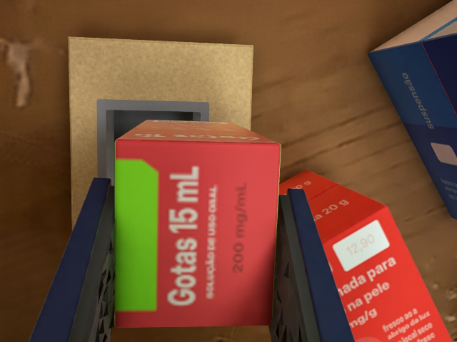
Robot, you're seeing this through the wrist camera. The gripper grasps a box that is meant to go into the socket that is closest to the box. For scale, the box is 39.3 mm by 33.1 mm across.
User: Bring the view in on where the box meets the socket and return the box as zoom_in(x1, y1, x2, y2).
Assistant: zoom_in(90, 30, 350, 290)
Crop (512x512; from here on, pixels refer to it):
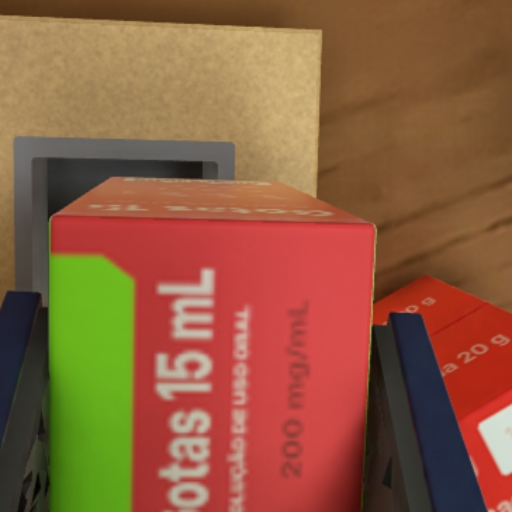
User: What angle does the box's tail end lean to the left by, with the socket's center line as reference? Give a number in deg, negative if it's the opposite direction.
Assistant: 3
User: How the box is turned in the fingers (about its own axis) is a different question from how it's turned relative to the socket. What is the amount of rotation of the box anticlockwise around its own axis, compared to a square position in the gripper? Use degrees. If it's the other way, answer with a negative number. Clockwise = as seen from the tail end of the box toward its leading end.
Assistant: 2
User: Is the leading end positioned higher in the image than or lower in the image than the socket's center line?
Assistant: Lower
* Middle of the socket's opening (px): [125, 265]
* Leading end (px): [194, 280]
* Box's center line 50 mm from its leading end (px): [201, 333]
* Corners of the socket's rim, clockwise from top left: [31, 157], [218, 161], [214, 367], [33, 369]
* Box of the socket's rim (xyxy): [31, 157, 218, 369]
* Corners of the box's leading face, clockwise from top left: [109, 176], [283, 181], [275, 379], [107, 378]
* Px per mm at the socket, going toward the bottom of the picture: 4.8
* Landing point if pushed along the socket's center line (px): [189, 270]
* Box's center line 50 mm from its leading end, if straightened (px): [220, 332]
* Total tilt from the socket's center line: 3°
